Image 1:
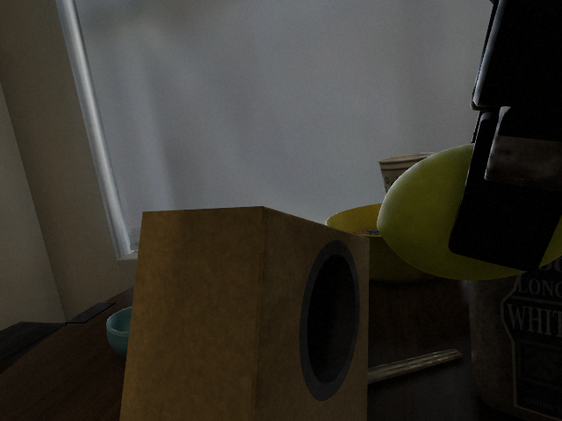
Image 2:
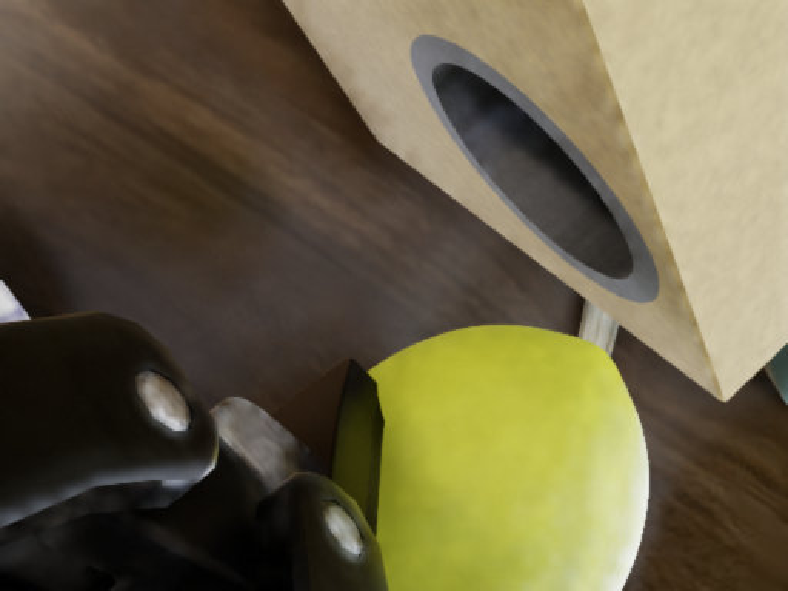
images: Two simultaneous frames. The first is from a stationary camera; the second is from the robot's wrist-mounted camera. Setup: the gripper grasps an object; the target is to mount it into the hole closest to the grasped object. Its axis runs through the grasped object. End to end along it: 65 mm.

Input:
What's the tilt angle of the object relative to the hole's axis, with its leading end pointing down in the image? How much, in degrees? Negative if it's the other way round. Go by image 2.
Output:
-4

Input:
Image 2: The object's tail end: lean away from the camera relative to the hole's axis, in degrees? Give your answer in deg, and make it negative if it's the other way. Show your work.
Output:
If it were straight, the object would be seen about 79° from end-on
It's seen about 73° from end-on
Its tail end leans 79 - 73 = 6° towards the camera, so its leading end points away from the camera
Answer: -6

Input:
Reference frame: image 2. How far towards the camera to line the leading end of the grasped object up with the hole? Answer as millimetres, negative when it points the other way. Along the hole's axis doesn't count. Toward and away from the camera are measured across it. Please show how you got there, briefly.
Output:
Image 2: leading end at [602, 351], hole at [528, 175]
Image 1: leading end at [377, 226], hole at [335, 316]
Let g be the gap along the axis, d the offset away from image 2's camera, and s the offset downward in image 2
s ≈ 28.3 mm
In image 2 it looks 9.2 mm out along the axis: 0.97 g + 0.26 d - 0.02 s = 9.2
In image 1 it looks -34.8 mm across the axis (down is positive): 0.5 d - 0.86 s = -34.8
Solving: g = 15.7 mm, d = -20.9 mm
Answer: -20.9
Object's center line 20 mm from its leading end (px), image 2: [511, 452]
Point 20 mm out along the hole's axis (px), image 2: [444, 252]
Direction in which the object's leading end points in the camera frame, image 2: [0.69, -0.70, 0.18]
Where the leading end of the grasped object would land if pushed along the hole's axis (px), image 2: [680, 278]
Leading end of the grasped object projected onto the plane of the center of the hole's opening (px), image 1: [338, 226]
